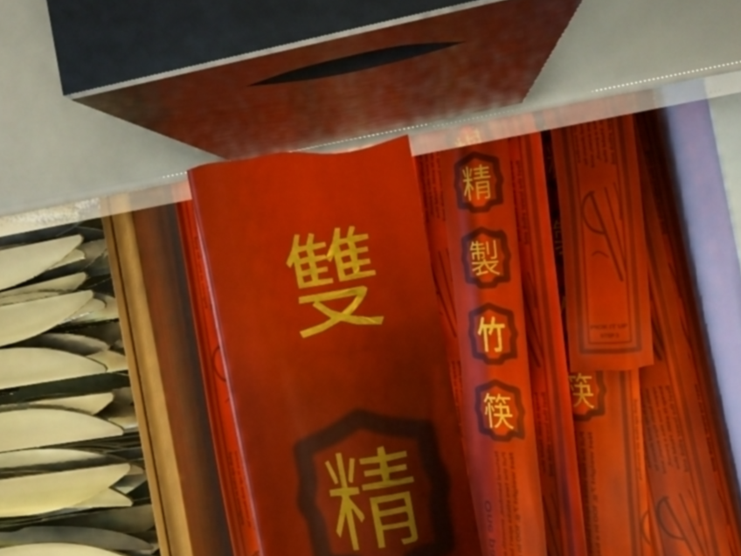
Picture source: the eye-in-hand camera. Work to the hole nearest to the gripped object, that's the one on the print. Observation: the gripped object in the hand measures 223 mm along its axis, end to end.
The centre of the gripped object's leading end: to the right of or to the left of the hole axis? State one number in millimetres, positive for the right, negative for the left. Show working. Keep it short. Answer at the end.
Leading end at (294, 147), hole at (354, 63)
Gap along the axis ≈ 11.2 mm
Pushed straight in, it lands at (277, 55)
Its miss has a component of 74.0 px to the left
Scale that way ≈ 7.91 px/mm
Offset = 74.0 / 7.91 = 9.4 mm
Answer: -9.4

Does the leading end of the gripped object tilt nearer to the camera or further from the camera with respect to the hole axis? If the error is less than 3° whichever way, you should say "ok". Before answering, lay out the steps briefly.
If it were straight, the gripped object would be seen about 81° from end-on
It's seen about 85° from end-on
Its back end leans 85 - 81 = 4° further from the camera, so its leading end points nearer to the camera
Answer: nearer

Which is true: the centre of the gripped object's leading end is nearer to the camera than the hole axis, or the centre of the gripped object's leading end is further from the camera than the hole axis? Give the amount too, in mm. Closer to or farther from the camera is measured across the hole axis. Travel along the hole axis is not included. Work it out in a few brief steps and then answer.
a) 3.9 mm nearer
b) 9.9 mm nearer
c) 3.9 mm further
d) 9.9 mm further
Leading end at (294, 147), hole at (354, 63)
Gap along the axis ≈ 11.2 mm
Pushed straight in, it lands at (277, 55)
Its miss has a component of 21.8 px nearer to the camera
Scale that way ≈ 2.21 px/mm
Offset = 21.8 / 2.21 = 9.9 mm
Answer: b

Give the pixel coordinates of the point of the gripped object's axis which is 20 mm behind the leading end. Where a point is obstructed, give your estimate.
(324, 311)

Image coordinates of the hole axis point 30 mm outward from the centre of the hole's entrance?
(396, 285)
